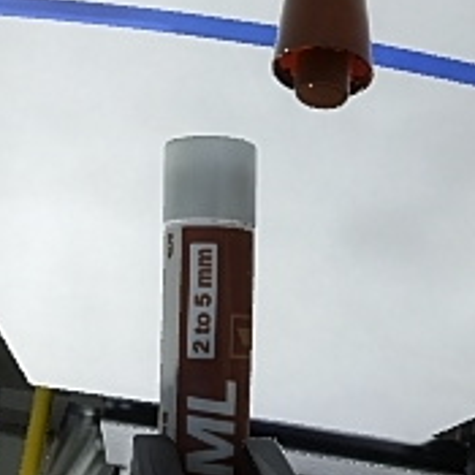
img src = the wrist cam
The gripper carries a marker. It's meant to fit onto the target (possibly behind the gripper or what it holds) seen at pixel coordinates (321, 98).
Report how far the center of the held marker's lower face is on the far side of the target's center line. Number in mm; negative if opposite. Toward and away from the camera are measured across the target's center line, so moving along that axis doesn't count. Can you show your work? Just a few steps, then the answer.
Leading end at (210, 145), target at (321, 98)
Gap along the axis ≈ 6.8 mm
Pushed straight on, it lands at (213, 115)
Its miss has a component of 28.7 px further from the camera
Scale that way ≈ 2.55 px/mm
Offset = 28.7 / 2.55 = 11.3 mm
Answer: 11.3
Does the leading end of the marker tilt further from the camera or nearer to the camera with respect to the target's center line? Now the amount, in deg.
13° nearer
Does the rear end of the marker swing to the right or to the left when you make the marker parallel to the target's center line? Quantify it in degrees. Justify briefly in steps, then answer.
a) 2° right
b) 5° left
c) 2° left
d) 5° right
Leading end at (210, 145)
50 mm back along its center line: (204, 406)
If it were straight, that would be at (177, 400)
The difference has a component of 24.2 px to the right
At about 5.43 px/mm, that's 24.2 / 5.43 = 4.5 mm
Its rear end leans asin(4.5 / 50) = 5° that way, so its leading end points to the left
Answer: b
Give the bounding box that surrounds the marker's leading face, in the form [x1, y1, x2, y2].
[164, 134, 256, 156]
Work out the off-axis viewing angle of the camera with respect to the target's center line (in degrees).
60
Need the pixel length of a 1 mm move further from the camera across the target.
2.7
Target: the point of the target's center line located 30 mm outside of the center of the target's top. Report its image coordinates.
(310, 250)
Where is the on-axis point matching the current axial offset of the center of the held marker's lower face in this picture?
(319, 130)
